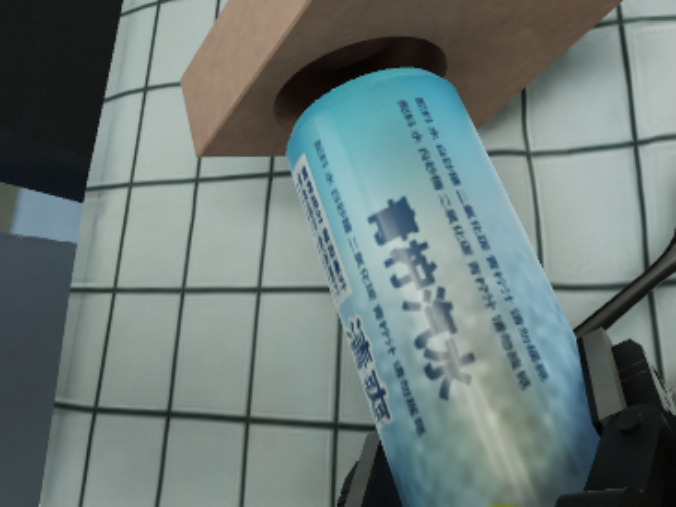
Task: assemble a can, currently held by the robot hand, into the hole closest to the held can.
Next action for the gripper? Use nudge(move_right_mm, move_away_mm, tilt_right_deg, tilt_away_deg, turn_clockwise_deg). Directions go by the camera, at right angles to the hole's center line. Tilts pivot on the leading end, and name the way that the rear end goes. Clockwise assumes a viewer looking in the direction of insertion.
nudge(0.6, 0.3, -3, -1, 0)

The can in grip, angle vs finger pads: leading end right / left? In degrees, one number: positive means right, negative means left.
-0.6

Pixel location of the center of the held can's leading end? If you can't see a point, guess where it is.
(367, 113)

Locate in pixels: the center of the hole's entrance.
(362, 91)

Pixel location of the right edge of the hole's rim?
(447, 61)

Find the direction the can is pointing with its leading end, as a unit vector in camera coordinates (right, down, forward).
[-0.36, -0.80, 0.47]

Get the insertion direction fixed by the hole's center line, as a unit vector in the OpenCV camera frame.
[-0.31, -0.82, 0.49]

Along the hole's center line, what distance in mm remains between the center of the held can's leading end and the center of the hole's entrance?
7.9 mm

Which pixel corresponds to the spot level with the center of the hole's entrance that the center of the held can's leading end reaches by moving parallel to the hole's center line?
(360, 91)
